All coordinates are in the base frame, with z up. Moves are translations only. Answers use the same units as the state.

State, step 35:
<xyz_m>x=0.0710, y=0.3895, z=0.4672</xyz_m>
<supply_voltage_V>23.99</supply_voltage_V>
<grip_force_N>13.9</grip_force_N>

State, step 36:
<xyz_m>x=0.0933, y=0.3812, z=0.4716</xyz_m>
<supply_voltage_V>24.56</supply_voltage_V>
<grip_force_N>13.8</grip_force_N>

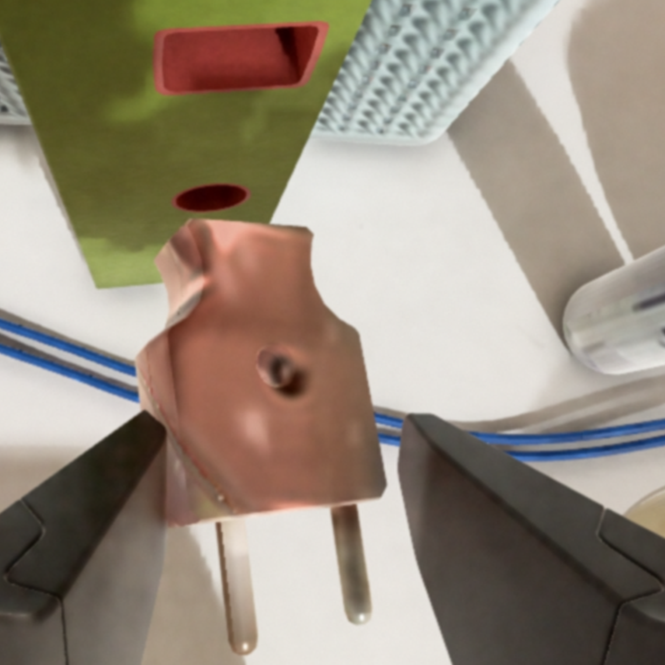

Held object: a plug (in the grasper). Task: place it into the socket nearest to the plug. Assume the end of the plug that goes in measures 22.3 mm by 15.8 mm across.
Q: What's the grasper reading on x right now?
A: 0.0933
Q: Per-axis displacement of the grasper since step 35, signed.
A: x=0.0223, y=-0.0083, z=0.0044
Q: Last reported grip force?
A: 13.8 N
